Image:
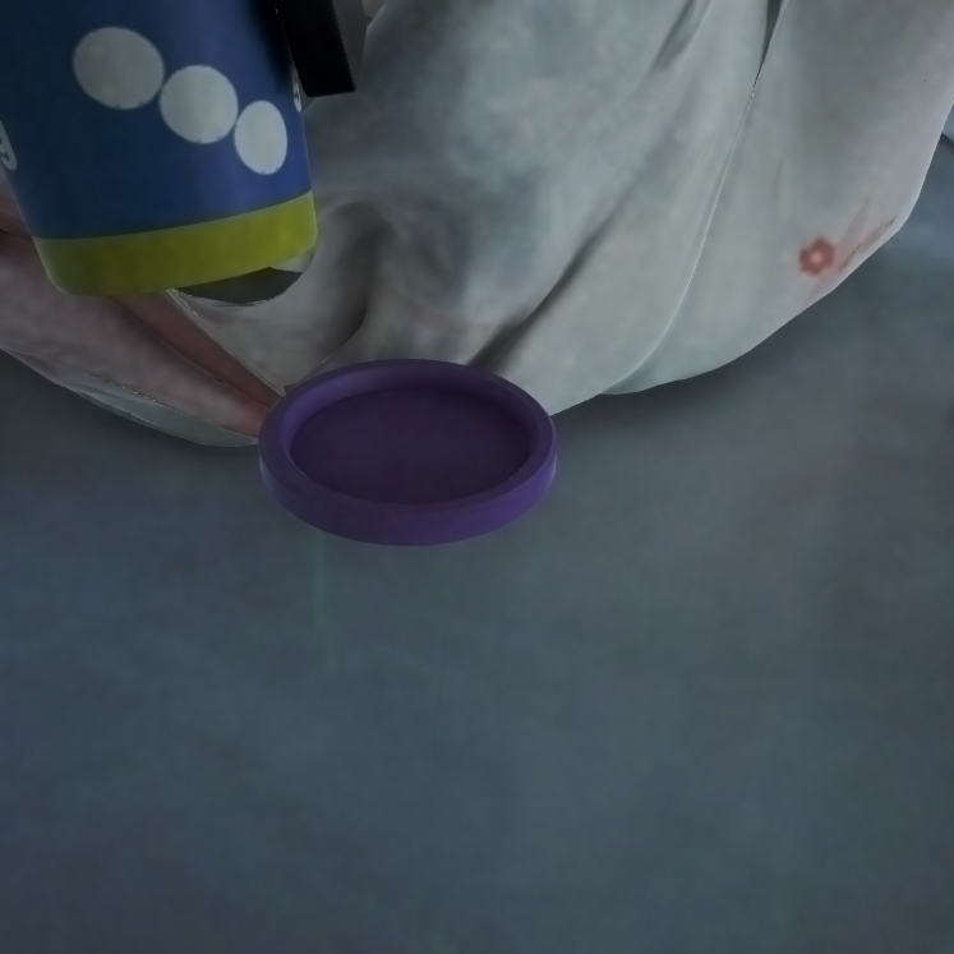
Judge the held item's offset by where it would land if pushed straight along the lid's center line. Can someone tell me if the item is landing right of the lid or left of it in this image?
It's landing left of it.
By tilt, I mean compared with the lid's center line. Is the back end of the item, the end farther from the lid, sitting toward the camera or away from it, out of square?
Away from it
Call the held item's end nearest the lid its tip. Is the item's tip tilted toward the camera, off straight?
Yes.
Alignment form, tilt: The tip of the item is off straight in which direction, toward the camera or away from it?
The tip is off straight by 14° toward the camera.
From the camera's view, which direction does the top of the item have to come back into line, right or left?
Right
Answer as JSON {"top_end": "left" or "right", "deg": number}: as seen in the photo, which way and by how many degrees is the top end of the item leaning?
{"top_end": "left", "deg": 10}
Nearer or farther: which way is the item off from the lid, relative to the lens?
Nearer
